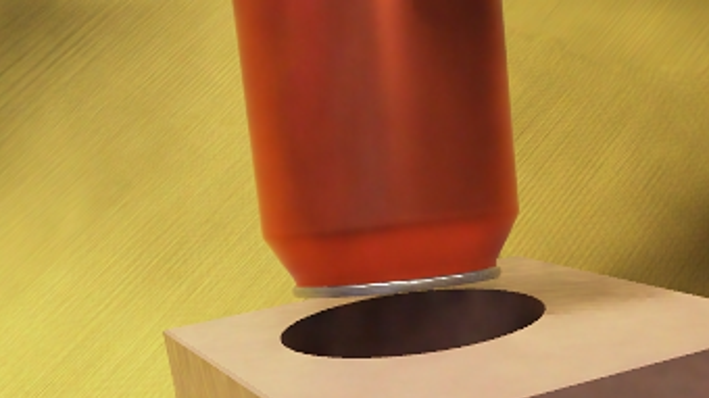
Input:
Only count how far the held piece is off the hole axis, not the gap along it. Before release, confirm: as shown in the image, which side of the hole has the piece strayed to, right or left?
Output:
Left

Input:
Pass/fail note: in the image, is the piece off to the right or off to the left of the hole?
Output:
Off to the left

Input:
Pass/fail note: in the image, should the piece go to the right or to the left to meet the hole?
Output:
To the right

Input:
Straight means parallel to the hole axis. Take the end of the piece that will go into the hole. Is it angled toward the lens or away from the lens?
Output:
Toward the lens

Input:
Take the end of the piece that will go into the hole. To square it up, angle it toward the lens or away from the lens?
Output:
Away from the lens

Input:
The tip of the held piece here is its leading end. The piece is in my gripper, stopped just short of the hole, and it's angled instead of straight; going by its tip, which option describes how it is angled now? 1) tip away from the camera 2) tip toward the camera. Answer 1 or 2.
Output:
2
